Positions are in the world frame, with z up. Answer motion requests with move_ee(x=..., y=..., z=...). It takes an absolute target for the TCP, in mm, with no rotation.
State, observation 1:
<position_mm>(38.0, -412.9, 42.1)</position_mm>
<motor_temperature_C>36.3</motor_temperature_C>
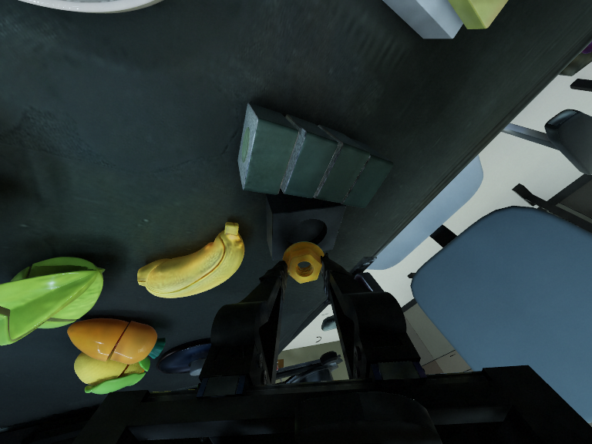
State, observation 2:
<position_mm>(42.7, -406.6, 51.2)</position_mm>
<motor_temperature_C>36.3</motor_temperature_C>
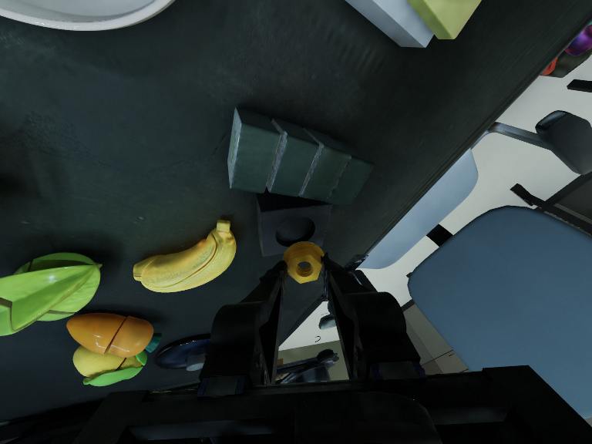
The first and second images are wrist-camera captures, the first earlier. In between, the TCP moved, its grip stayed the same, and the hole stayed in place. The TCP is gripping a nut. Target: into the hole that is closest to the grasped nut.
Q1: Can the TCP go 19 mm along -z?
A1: move_ee(x=42.7, y=-406.6, z=32.2)

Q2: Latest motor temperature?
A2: 36.3 C

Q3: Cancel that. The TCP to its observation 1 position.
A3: move_ee(x=38.0, y=-412.9, z=42.1)
